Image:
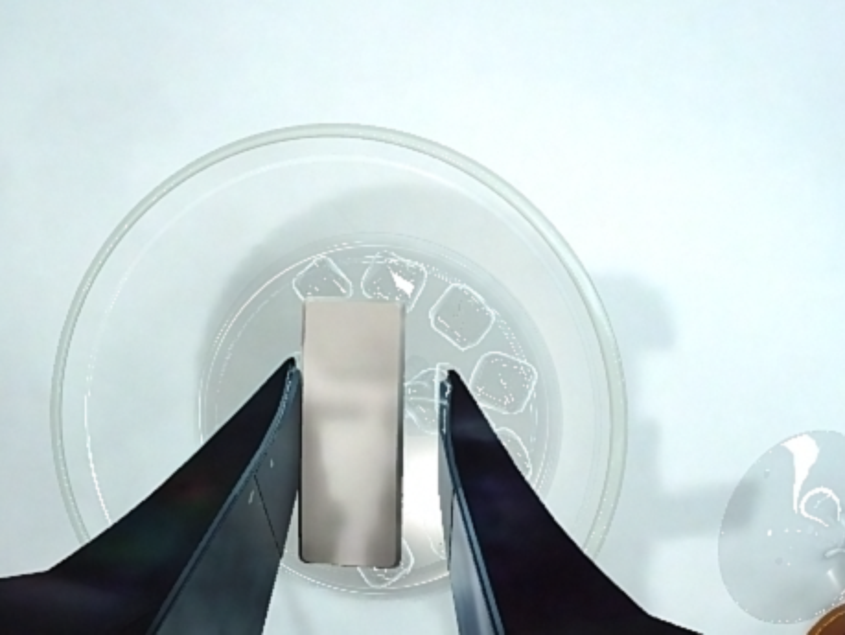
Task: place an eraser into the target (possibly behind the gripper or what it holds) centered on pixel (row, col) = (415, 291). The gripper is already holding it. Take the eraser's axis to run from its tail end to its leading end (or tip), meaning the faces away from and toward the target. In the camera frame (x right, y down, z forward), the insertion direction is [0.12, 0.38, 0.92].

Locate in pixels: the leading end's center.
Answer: [355, 430]

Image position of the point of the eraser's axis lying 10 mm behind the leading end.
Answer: [349, 437]

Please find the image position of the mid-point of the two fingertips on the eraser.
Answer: [354, 387]

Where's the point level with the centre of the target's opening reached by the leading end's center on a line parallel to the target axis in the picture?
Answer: [373, 429]

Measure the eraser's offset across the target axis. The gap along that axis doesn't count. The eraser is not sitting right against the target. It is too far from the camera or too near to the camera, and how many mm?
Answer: Too near to the camera, by 19.4 mm.

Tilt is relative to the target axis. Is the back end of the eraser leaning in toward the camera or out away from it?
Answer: toward

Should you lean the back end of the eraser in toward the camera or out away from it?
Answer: away

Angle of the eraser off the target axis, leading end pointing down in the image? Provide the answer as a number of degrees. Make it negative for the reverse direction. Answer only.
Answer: -6.9

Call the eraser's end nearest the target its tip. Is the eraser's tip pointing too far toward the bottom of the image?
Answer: No

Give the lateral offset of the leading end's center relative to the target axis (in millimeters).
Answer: 19.7 mm
